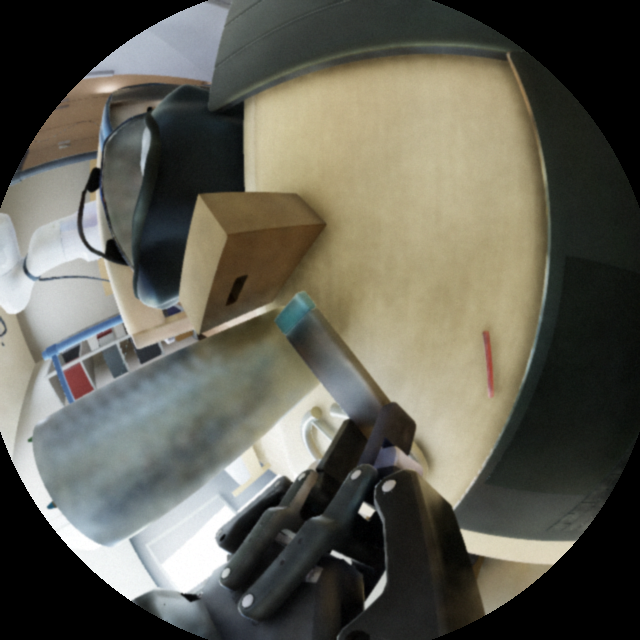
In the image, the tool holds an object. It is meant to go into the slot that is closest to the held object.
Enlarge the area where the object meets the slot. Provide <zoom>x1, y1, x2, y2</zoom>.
<zoom>160, 190, 470, 500</zoom>
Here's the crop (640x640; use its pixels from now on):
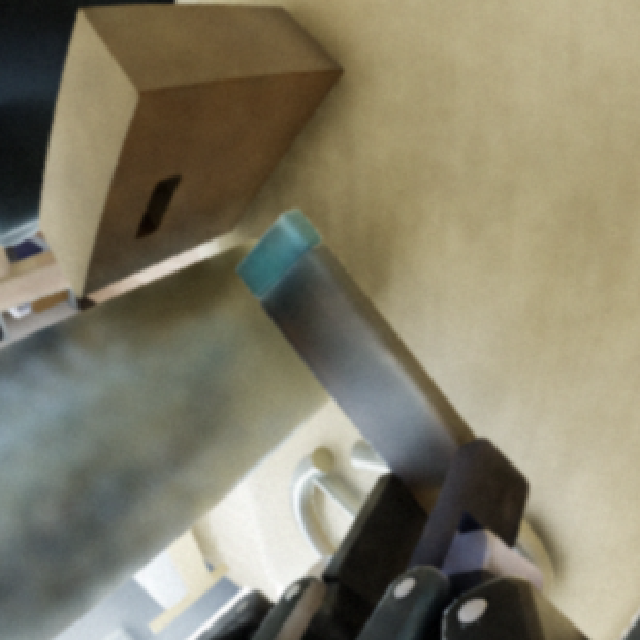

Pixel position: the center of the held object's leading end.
(264, 239)

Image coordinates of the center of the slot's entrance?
(156, 209)

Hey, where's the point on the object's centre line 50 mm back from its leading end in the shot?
(385, 396)

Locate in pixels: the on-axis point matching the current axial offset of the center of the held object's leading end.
(211, 287)

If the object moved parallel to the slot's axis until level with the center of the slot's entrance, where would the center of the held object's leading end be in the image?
(204, 160)

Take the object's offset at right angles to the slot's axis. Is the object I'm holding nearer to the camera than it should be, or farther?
It's nearer than it should be.

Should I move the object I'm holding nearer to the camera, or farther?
I should move it farther.

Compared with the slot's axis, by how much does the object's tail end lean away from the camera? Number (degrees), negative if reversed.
1

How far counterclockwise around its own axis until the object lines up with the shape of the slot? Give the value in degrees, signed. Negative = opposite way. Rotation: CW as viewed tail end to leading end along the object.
6

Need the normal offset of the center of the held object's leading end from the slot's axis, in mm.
20 mm
